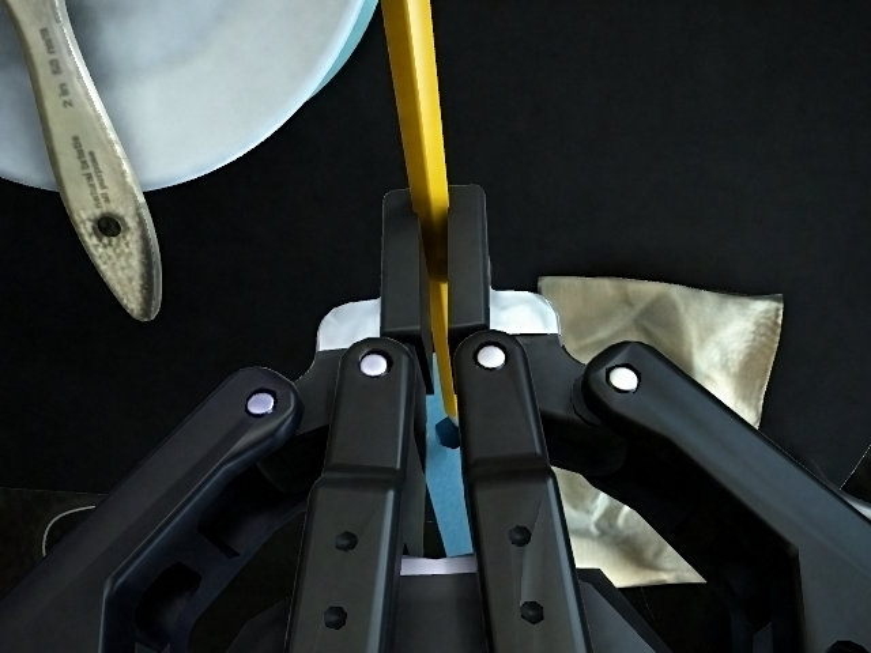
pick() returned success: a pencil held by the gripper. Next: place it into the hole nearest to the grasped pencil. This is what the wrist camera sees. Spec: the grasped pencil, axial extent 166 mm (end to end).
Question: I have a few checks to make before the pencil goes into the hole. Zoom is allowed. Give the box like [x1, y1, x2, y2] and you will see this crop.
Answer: [390, 380, 530, 520]
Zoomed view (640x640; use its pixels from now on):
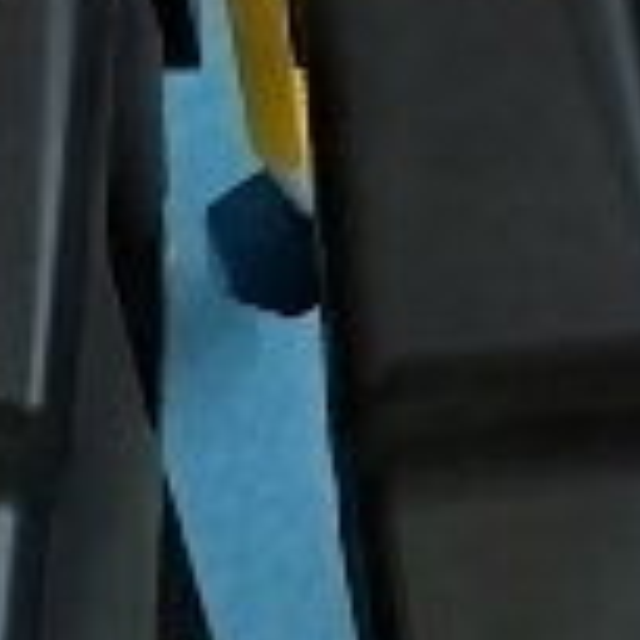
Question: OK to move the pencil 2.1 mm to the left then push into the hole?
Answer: Not yet. Tilt the pencil's tail end 3.5 deg to the left, pivoting on its leading end. Then make that move, and guide it straight in.
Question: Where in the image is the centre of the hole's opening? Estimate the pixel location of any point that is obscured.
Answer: (286, 237)
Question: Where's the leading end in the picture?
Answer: (313, 218)
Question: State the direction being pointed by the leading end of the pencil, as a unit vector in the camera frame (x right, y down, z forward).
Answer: [0.09, 0.59, 0.81]
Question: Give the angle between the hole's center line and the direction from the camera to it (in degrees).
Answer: 27.9
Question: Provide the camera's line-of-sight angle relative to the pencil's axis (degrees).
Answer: 27.5
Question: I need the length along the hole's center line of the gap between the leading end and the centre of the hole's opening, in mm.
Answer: 2.8
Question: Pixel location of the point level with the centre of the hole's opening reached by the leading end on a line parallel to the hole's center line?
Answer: (318, 237)
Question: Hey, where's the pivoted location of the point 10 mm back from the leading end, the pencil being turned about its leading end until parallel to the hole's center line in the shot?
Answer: (294, 149)
